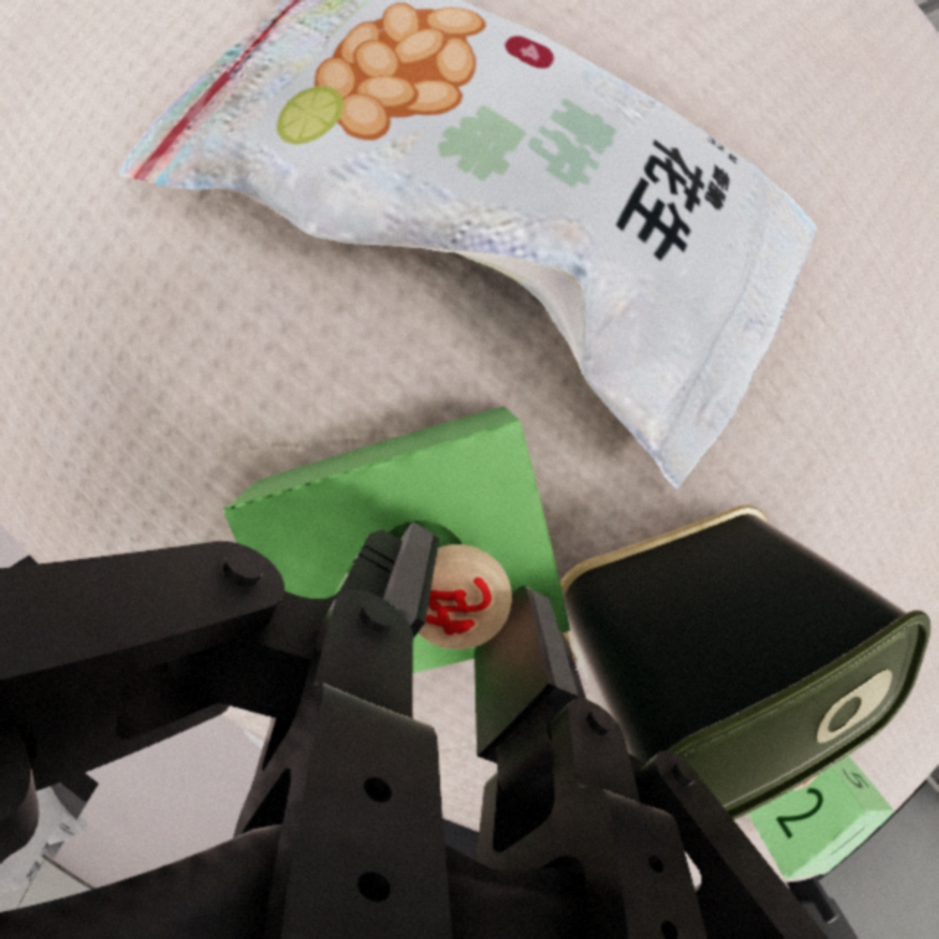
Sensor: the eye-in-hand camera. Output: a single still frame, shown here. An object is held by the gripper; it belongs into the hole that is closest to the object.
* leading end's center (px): (457, 588)
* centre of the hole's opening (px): (421, 564)
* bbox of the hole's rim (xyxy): [375, 521, 467, 603]
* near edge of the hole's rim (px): (420, 520)
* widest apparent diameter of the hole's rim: 93 px
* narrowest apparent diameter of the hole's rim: 82 px
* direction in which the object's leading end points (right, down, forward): [-0.03, -0.20, 0.98]
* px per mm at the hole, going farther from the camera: 3.2
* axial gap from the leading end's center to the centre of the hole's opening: 18.0 mm
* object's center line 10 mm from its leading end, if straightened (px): (459, 609)
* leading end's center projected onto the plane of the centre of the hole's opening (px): (454, 556)
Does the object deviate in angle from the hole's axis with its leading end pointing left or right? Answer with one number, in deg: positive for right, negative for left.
+2
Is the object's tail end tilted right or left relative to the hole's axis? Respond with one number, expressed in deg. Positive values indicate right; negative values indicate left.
-2
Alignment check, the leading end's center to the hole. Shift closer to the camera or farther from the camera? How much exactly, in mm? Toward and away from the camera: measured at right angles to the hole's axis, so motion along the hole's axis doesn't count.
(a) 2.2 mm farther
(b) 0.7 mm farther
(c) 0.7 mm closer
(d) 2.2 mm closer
a
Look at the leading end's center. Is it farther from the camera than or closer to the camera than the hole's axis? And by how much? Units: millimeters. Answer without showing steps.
closer, 2.2 mm
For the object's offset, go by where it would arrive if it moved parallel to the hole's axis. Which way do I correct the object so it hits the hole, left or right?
left
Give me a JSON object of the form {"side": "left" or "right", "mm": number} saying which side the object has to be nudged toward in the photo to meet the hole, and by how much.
{"side": "left", "mm": 9.2}
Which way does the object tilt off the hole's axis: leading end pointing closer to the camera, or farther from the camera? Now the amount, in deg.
farther, 3°
